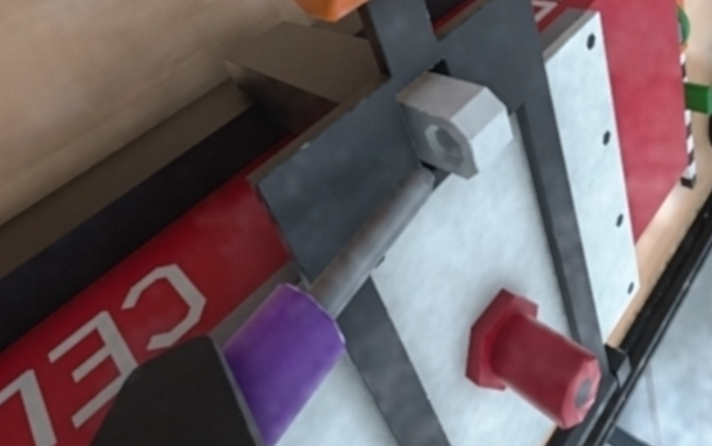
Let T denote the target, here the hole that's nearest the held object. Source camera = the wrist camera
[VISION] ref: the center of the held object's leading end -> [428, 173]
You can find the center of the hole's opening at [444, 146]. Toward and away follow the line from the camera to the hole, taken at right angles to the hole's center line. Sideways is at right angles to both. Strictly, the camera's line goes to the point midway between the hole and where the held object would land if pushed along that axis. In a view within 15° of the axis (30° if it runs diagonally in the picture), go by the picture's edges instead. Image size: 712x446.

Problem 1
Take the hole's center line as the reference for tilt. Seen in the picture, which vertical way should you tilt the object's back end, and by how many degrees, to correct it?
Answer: Up, 6°
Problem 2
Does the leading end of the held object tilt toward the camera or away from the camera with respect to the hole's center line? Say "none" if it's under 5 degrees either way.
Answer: Away
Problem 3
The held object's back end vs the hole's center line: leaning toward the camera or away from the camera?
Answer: Toward
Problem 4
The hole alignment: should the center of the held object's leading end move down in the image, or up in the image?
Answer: Up
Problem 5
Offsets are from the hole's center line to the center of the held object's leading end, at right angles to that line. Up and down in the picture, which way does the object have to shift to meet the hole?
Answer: Up
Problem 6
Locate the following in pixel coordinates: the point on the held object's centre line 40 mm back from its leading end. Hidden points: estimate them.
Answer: [286, 346]
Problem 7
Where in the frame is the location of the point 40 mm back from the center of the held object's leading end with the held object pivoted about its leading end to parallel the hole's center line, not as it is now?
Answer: [263, 328]
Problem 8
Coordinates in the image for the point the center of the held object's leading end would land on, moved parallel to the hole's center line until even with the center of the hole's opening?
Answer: [451, 151]
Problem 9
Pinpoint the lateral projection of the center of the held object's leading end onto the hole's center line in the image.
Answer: [421, 167]
